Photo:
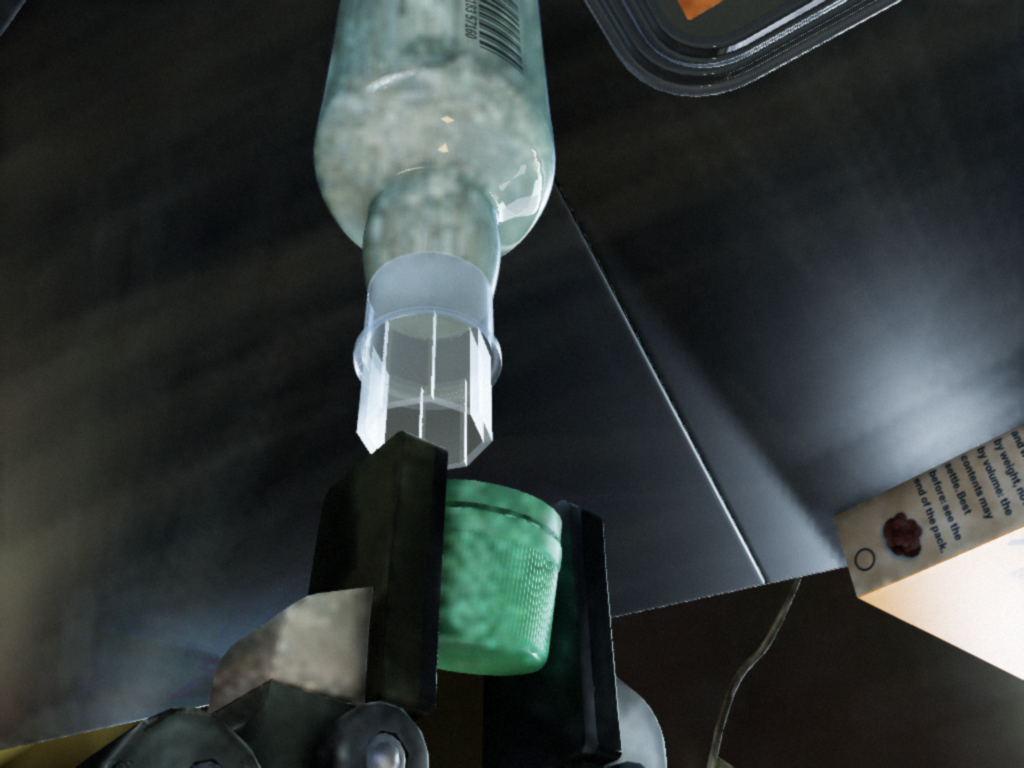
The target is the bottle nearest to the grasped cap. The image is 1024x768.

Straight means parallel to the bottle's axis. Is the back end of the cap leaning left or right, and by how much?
Left, 9°
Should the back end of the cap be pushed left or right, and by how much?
Right, 9°
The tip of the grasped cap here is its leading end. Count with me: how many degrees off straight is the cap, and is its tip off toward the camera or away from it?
10 degrees, toward the camera.
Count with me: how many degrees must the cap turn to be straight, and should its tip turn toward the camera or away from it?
10 degrees, away from the camera.
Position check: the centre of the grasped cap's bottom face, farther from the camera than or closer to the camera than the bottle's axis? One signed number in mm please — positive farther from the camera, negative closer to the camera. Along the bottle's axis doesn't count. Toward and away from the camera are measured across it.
3.0
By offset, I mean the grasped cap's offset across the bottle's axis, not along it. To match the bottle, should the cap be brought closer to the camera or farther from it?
Closer
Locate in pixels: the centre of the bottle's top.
(425, 436)
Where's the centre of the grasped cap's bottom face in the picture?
(478, 512)
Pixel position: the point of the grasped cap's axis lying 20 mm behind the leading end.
(456, 648)
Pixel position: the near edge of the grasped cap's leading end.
(479, 480)
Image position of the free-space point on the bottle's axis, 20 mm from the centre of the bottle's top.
(420, 553)
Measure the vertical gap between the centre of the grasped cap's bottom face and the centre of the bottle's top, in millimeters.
11.6 mm
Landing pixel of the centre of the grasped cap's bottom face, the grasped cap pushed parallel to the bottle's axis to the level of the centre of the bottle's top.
(478, 448)
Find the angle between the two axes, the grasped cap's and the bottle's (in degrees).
14°
